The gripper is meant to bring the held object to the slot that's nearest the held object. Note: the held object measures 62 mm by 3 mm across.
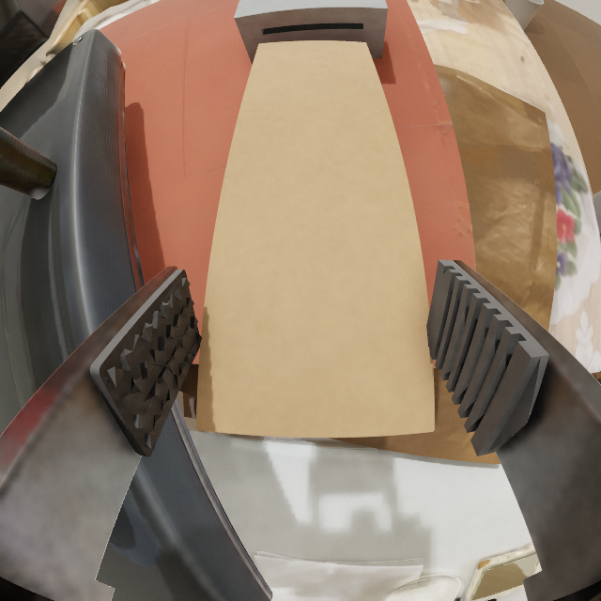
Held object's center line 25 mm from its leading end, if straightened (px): [312, 68]
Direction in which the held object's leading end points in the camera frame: [0.02, -0.96, 0.30]
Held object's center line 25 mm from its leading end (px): [313, 59]
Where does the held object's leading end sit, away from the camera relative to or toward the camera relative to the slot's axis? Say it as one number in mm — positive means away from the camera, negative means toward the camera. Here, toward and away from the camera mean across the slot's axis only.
-2.9
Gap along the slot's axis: 22.5 mm
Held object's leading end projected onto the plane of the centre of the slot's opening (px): [312, 23]
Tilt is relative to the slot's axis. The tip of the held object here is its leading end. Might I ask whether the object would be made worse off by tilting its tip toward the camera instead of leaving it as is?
No
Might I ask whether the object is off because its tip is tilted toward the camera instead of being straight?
No
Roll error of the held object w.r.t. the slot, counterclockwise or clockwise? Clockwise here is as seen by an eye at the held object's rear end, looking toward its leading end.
Clockwise
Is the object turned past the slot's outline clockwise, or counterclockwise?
clockwise
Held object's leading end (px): [312, 42]
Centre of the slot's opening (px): [312, 26]
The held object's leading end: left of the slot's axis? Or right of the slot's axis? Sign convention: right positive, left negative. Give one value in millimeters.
0.2
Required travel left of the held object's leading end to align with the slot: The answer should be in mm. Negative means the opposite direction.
0.2
